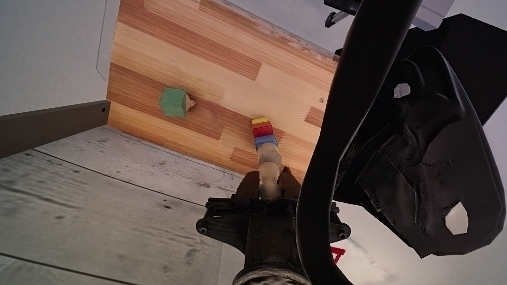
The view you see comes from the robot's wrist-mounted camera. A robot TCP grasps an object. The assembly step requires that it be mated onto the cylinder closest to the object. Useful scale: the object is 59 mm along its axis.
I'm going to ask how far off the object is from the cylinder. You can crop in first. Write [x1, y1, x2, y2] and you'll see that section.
[200, 120, 310, 230]
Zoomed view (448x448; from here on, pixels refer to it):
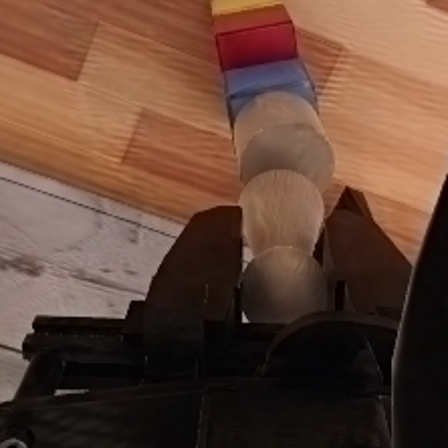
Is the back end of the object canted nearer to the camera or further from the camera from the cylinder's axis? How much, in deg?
Nearer, 7°
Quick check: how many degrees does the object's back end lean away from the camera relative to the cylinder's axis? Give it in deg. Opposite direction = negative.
-7
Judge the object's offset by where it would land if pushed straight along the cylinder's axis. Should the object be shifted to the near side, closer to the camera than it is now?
Yes
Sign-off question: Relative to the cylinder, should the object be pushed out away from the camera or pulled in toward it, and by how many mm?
In toward the camera, 4.7 mm
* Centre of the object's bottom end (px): [280, 209]
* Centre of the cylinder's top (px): [287, 166]
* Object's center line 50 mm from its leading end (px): [284, 294]
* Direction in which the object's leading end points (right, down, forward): [0.06, -0.23, 0.97]
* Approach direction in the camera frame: [-0.04, -0.32, 0.95]
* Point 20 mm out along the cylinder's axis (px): [295, 196]
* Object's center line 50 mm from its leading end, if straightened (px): [306, 313]
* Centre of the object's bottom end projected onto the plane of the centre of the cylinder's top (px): [274, 184]
